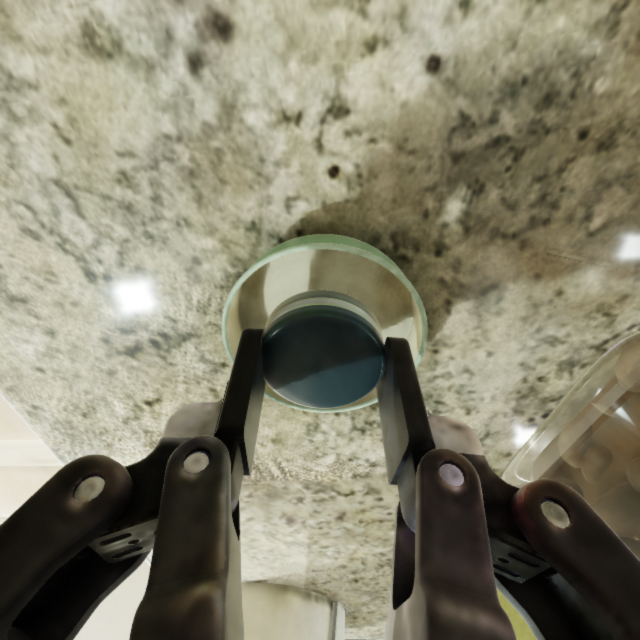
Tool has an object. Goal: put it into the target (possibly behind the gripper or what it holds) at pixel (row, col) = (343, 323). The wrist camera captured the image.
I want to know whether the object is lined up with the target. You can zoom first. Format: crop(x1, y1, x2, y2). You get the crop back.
crop(130, 160, 520, 550)
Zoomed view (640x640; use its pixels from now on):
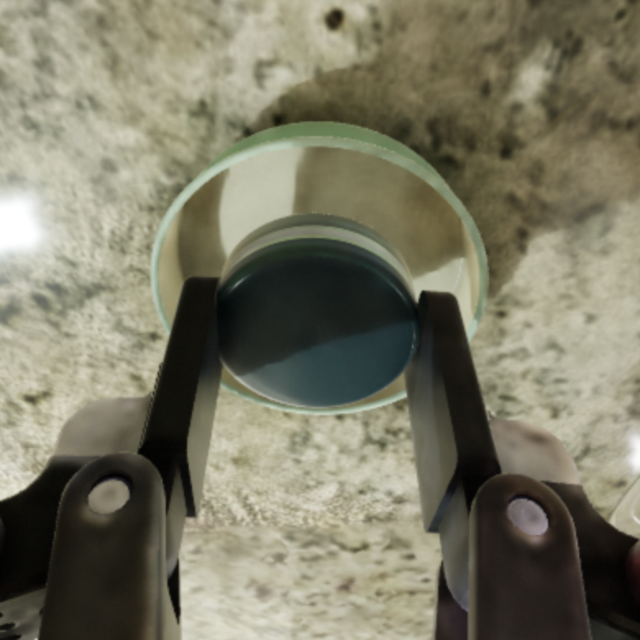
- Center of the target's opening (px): (317, 300)
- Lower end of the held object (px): (316, 296)
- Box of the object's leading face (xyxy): [220, 211, 412, 365]
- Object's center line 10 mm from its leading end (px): (314, 327)
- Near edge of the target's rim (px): (326, 146)
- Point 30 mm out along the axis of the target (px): (310, 406)
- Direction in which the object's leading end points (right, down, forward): [0.04, -0.56, 0.83]
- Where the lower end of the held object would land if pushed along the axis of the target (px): (316, 287)

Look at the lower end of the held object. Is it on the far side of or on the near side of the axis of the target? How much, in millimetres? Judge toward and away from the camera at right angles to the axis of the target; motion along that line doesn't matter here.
Near side, 4 mm

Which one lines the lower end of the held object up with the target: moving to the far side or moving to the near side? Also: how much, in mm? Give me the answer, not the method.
Far side, 4 mm

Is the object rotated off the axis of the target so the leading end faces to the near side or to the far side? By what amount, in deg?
Near side, 1°
